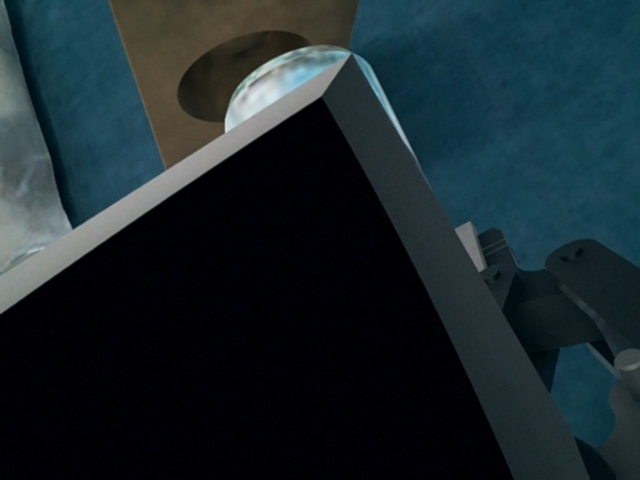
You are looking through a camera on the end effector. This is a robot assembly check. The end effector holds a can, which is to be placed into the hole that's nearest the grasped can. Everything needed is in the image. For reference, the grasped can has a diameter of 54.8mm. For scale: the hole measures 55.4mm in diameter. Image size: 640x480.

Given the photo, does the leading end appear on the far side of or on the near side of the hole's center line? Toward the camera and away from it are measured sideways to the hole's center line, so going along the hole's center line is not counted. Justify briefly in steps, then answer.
Leading end at (293, 90), hole at (248, 80)
Gap along the axis ≈ 20.0 mm
Pushed straight in, it lands at (273, 43)
Its miss has a component of 24.3 px to the near side
Scale that way ≈ 1.54 px/mm
Offset = 24.3 / 1.54 = 15.8 mm
Answer: near side
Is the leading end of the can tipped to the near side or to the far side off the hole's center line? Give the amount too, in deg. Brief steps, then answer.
If it were straight, the can would be seen about 60° from end-on
It's seen about 61° from end-on
Its tail end leans 61 - 60 = 1° to the far side, so its leading end points to the near side
Answer: 1° to the near side
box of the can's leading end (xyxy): [226, 43, 357, 130]
